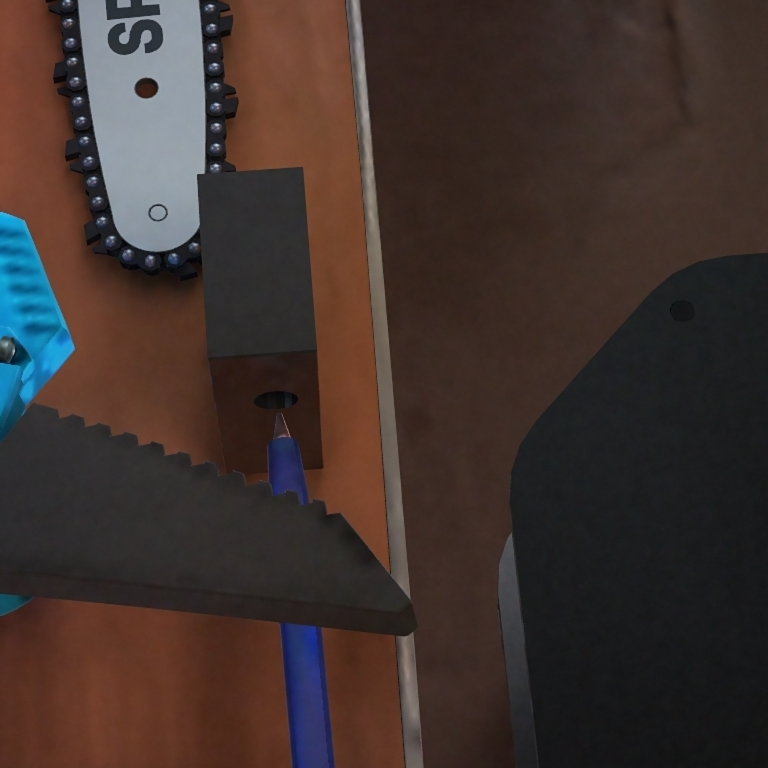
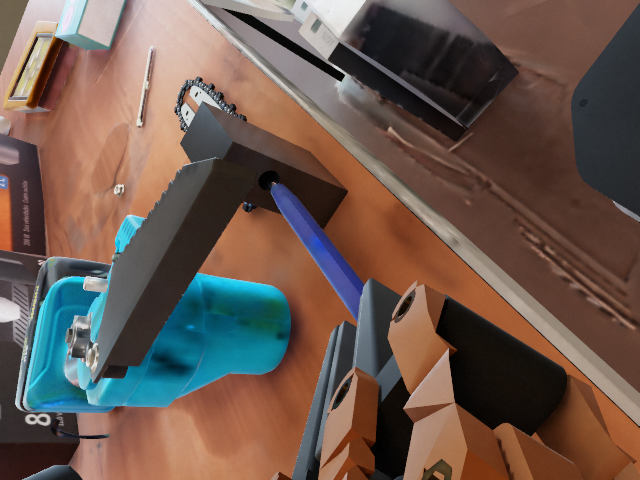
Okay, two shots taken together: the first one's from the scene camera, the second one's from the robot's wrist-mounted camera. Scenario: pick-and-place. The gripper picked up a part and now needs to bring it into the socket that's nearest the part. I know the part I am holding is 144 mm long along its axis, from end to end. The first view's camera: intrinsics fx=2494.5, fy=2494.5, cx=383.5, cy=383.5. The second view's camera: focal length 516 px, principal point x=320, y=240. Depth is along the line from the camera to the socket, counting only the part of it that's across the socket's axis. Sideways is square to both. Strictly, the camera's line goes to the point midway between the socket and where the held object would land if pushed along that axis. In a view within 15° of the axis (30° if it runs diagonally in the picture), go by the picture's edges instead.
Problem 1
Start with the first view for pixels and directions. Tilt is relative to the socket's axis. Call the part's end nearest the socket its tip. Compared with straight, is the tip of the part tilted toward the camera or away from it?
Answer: The tip is tilted 5° away from the camera.
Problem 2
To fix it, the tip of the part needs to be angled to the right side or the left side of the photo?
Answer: It needs to be angled to the right side.
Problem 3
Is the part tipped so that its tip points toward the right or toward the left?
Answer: Its tip points toward the left.
